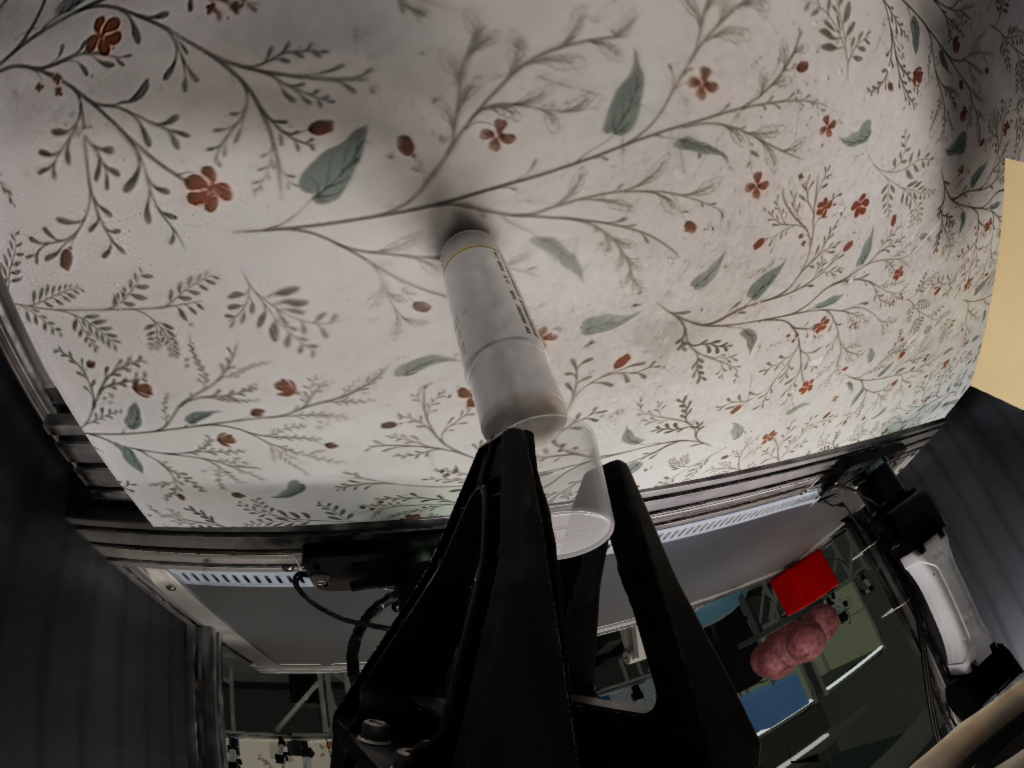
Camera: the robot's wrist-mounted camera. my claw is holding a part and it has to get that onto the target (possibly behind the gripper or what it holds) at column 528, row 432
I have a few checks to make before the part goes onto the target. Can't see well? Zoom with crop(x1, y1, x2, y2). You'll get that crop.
crop(440, 370, 640, 570)
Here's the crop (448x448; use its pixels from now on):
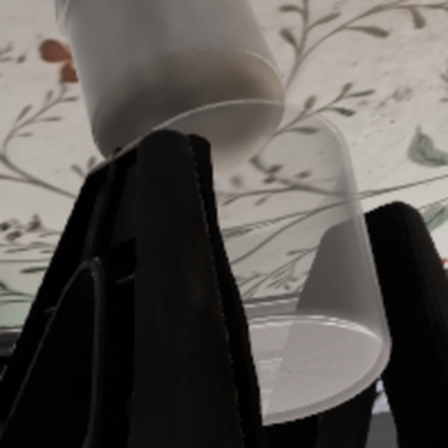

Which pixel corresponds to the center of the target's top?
(198, 140)

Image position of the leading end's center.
(235, 175)

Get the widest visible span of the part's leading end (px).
232 px

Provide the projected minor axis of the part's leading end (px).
138 px

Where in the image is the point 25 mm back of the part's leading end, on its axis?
(266, 375)

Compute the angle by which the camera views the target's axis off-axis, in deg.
54 deg

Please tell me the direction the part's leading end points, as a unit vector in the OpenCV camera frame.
[-0.08, -0.70, 0.71]

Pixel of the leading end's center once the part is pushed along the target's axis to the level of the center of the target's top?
(221, 135)

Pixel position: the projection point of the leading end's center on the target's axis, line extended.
(211, 180)

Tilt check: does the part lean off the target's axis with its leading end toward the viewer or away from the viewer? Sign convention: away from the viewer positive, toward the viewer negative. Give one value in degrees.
3

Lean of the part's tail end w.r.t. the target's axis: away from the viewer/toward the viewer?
Toward
